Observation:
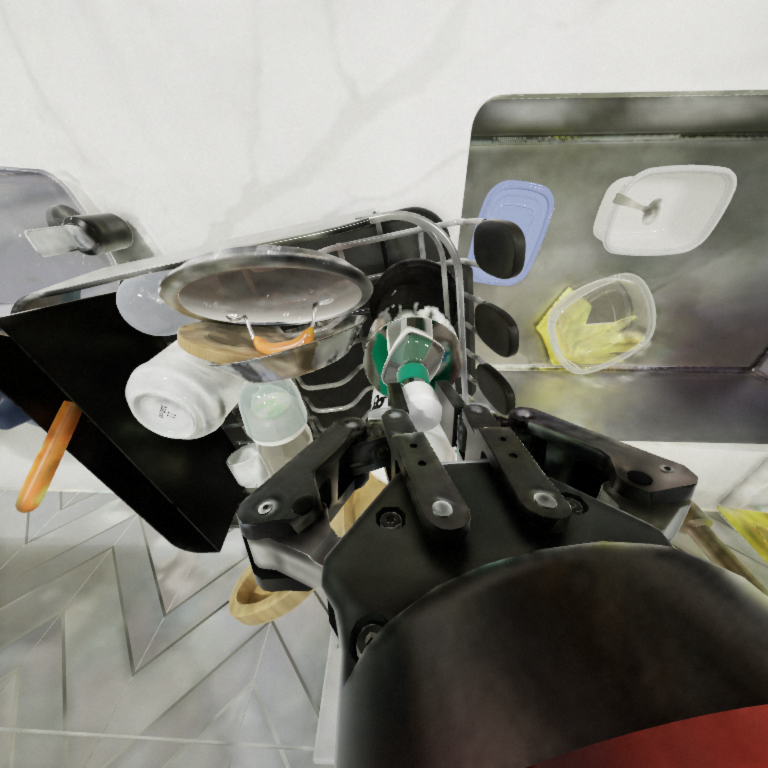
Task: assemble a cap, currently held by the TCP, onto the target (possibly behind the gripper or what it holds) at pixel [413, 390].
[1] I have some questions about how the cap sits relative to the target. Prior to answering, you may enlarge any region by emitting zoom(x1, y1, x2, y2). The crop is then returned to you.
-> zoom(350, 330, 450, 430)
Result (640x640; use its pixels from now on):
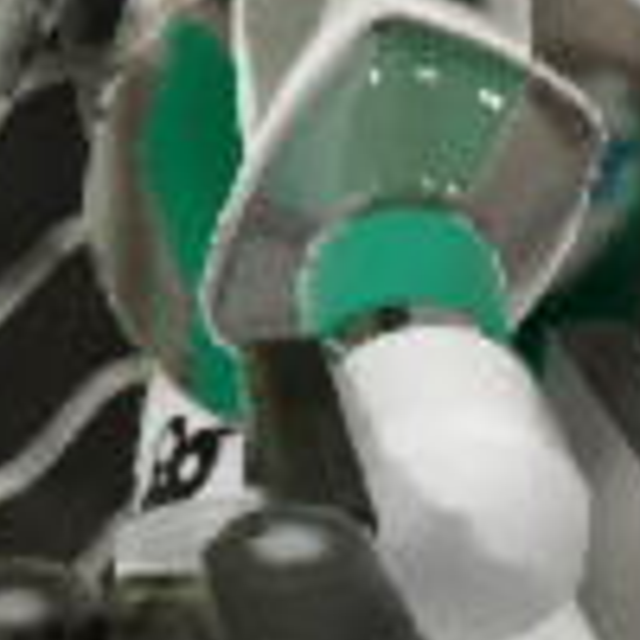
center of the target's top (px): (409,385)
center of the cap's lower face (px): (420,438)
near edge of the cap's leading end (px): (410,327)
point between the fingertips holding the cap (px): (425,447)
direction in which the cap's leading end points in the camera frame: [-0.10, -0.47, 0.88]
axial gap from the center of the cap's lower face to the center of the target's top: 6.5 mm
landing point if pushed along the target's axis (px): (417,396)

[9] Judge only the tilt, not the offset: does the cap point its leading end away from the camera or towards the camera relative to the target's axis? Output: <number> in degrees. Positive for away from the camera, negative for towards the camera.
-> +5.1

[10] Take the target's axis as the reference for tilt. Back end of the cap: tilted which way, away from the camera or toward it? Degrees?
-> Toward the camera, 5.1°

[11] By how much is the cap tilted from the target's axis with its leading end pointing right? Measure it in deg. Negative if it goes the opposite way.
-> -9.0

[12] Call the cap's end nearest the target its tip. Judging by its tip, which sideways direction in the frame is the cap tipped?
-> Left

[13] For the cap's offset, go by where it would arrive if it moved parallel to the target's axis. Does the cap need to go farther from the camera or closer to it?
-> Closer to the camera, by 1.4 mm.
